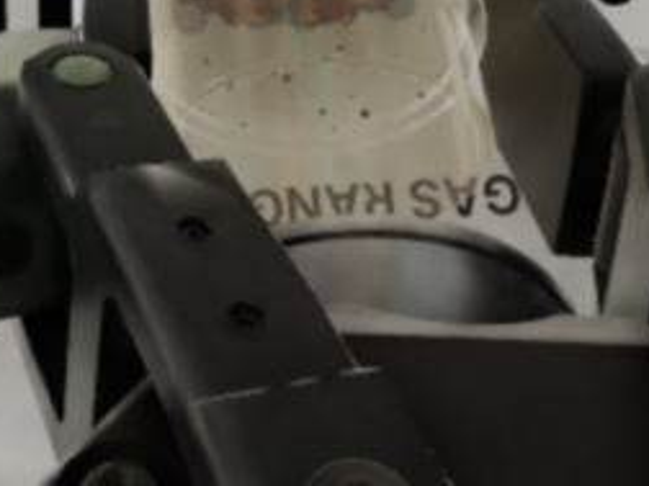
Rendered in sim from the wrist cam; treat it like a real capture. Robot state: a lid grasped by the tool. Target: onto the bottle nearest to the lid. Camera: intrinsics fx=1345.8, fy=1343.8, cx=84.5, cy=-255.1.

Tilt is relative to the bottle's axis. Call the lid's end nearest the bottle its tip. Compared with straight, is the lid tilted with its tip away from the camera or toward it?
It's tilted with its tip away from the camera.

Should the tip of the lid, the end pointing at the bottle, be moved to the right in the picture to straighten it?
Yes
